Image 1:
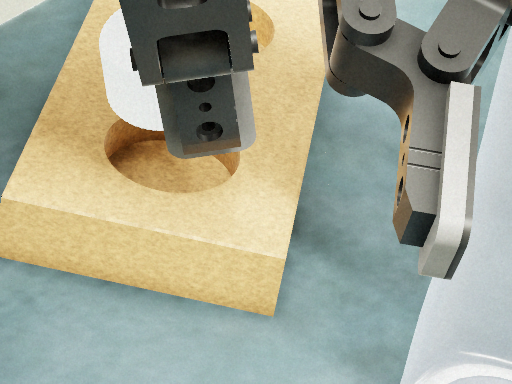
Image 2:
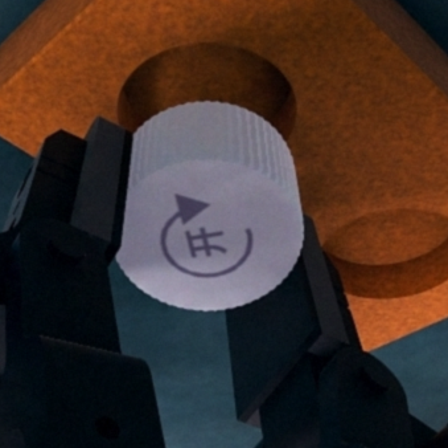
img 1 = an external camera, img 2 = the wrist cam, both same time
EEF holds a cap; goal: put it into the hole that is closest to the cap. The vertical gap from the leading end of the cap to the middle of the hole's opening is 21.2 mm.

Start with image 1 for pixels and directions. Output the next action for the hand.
Tilt the cap's rear end 11° to the right and 9° away from the viewer, pivoting on its leading end. Move the cap 3.1 mm to the right and 2.5 mm away from the viewer. Then guide it straight in.
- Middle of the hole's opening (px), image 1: [172, 149]
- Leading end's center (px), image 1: [169, 87]
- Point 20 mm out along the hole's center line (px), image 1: [181, 87]
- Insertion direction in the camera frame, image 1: [-0.15, 0.77, 0.62]
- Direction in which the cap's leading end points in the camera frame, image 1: [0.05, 0.68, 0.73]
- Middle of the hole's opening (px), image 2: [206, 115]
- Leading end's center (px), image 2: [206, 179]
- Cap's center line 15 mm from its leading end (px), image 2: [206, 228]
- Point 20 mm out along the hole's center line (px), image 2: [206, 189]
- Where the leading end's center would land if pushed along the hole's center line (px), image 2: [206, 100]
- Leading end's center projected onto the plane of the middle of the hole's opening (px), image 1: [159, 153]
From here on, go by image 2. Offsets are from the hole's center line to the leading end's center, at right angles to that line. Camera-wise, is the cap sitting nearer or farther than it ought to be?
nearer
